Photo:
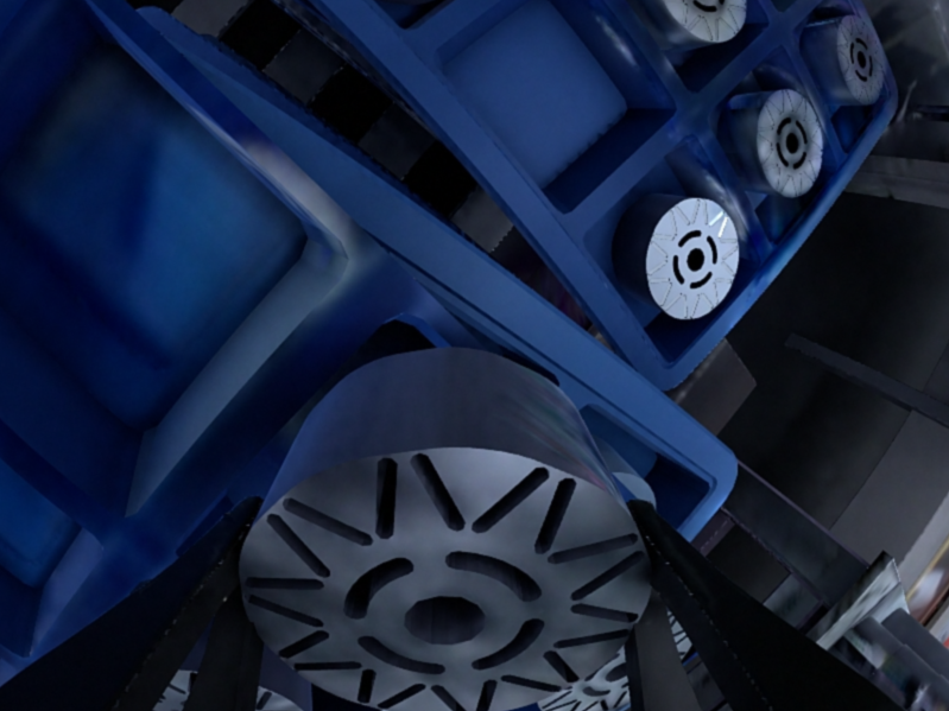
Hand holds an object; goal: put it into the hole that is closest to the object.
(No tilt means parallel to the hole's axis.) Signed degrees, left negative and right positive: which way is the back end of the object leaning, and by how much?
-11.8°

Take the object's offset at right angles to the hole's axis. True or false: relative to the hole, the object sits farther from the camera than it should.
False

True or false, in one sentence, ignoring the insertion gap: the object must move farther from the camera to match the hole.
True, it must move farther from the camera.

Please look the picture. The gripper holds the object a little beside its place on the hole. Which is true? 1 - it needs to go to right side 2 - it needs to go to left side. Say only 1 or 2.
2
